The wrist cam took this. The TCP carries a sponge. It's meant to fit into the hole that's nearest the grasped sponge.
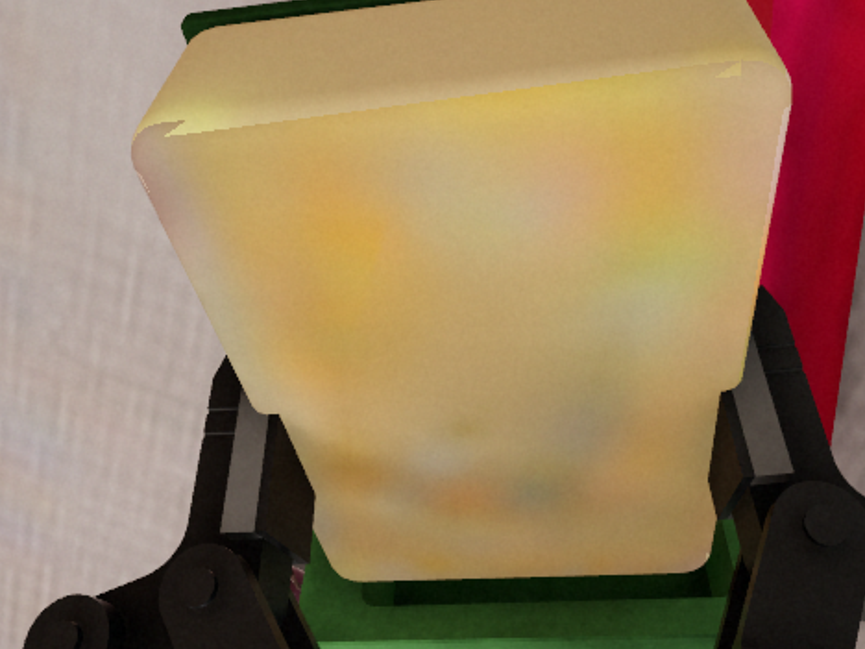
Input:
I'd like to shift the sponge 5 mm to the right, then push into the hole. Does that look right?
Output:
Yes. It's already straight, so go ahead.

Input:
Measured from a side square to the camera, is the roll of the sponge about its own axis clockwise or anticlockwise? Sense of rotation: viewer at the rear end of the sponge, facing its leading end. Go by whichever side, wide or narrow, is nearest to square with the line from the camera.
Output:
clockwise

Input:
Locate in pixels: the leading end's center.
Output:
(515, 511)

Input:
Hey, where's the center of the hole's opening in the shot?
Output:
(539, 526)

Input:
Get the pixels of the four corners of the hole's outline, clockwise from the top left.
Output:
(376, 468), (704, 451), (740, 596), (359, 606)

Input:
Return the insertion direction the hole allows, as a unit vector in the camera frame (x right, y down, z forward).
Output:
[0.15, 0.74, 0.66]

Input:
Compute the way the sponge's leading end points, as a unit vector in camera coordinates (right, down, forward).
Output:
[0.14, 0.73, 0.67]

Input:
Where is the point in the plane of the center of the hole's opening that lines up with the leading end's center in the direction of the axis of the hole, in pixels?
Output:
(518, 527)

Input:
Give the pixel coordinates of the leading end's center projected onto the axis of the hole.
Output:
(537, 509)

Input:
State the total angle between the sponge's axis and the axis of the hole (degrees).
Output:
1
